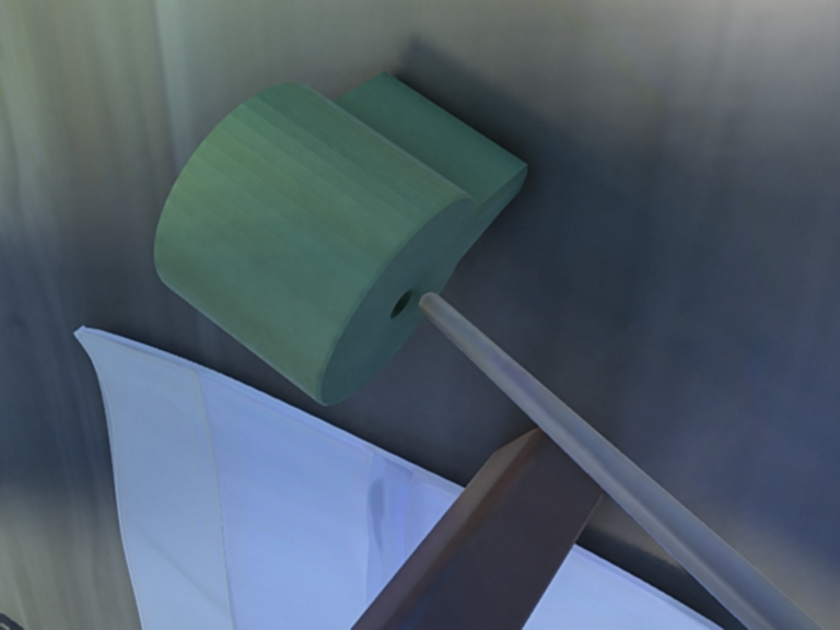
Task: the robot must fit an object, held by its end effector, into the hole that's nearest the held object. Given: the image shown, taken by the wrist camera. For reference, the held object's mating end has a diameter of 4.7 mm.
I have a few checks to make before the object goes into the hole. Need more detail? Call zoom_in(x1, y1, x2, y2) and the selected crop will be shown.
zoom_in(340, 230, 550, 440)
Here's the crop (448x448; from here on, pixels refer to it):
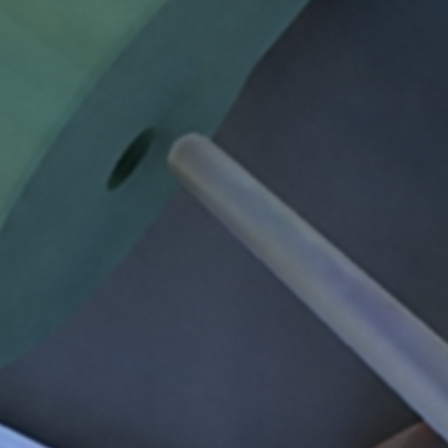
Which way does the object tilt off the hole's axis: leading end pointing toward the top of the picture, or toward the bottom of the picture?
Up
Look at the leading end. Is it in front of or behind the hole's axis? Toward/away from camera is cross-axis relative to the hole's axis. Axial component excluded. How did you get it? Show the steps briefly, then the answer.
Leading end at (176, 144), hole at (131, 158)
Gap along the axis ≈ 1.7 mm
Pushed straight in, it lands at (159, 131)
Its miss has a component of 7.7 px away from the viewer
Scale that way ≈ 2.96 px/mm
Offset = 7.7 / 2.96 = 2.6 mm
Answer: Behind
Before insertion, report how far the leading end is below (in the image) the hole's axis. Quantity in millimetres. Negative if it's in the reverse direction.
-3.1
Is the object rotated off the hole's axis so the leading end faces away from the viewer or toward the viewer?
Away
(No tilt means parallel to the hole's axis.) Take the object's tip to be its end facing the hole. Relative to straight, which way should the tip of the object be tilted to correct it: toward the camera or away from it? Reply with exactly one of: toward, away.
toward
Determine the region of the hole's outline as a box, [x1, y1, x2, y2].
[106, 126, 155, 191]
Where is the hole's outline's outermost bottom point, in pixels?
(108, 190)
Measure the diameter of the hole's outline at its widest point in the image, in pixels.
79 px
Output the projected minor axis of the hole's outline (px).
19 px
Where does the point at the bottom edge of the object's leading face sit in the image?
(160, 162)
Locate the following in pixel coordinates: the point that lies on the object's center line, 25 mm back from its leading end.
(405, 352)
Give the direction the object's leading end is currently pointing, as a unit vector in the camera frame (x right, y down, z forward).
[-0.69, -0.64, 0.35]
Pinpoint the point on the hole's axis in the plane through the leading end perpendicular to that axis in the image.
(148, 171)
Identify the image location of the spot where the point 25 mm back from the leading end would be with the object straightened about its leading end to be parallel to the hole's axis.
(434, 327)
